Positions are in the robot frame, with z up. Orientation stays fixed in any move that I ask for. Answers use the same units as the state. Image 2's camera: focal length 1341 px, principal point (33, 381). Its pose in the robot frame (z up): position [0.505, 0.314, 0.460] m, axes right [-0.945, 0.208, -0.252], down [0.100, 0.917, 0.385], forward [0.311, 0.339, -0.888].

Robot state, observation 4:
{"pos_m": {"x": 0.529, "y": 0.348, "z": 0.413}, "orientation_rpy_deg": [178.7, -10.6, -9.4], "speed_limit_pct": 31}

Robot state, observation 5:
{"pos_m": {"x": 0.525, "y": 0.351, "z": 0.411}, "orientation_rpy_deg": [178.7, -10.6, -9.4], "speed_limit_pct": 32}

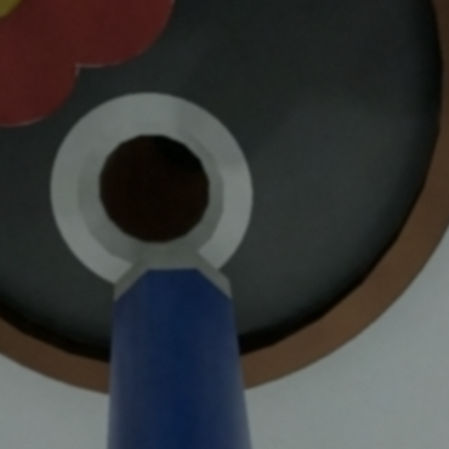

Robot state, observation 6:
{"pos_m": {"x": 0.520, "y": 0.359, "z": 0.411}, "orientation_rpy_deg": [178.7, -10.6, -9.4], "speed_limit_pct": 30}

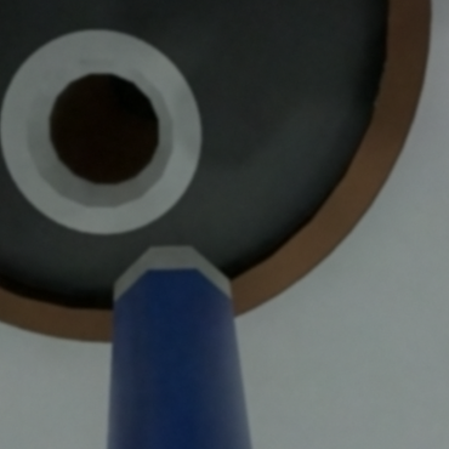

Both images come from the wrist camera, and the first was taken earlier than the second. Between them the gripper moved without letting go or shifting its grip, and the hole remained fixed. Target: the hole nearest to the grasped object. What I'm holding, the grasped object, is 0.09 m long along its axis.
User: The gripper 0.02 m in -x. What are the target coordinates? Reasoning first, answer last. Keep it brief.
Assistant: Now at {"x": 0.520, "y": 0.359, "z": 0.411}
Move by {"x": -0.020, "y": 0.000, "z": 0.000}
x: 0.520 - 0.020 = 0.500
y: 0.359 + 0.000 = 0.359
z: 0.411 + 0.000 = 0.411
So: {"x": 0.500, "y": 0.359, "z": 0.411}

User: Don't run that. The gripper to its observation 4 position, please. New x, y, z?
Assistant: {"x": 0.529, "y": 0.348, "z": 0.413}
